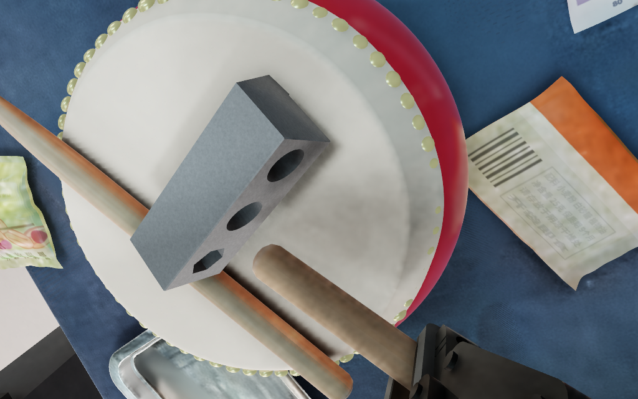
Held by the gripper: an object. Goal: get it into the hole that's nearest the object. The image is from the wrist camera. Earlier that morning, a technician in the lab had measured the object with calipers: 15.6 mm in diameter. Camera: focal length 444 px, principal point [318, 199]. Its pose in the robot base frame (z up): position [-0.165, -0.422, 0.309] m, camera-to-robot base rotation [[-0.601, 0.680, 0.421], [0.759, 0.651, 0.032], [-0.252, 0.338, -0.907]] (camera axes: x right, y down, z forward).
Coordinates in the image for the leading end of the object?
[259, 254]

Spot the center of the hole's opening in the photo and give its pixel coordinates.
[244, 216]

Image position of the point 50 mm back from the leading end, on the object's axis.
[362, 329]

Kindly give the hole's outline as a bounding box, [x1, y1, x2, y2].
[226, 201, 262, 230]

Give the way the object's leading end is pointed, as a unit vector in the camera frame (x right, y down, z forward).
[-0.81, -0.53, 0.23]

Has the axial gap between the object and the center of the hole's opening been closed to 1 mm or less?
no

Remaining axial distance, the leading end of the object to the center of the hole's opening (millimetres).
16 mm

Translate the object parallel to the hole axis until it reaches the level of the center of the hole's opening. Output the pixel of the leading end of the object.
[236, 225]

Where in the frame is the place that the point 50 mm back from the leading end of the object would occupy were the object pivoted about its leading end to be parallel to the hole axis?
[338, 358]

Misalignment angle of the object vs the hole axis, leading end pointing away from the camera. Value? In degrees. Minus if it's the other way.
0.3

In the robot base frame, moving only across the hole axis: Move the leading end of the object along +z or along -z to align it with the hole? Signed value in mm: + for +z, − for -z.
0

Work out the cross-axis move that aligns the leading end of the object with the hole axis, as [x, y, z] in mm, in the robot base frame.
[-5.8, 0.1, -0.3]

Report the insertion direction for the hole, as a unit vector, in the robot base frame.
[0.00, -0.94, -0.35]

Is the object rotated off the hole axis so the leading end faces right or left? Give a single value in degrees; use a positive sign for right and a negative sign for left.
-15.9

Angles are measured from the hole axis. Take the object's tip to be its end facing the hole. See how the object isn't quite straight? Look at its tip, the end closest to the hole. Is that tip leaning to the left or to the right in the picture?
Left

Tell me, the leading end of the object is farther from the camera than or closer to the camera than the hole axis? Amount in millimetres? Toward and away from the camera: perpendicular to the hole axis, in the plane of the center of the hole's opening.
farther, 3 mm

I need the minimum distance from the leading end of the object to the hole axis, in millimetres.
6 mm
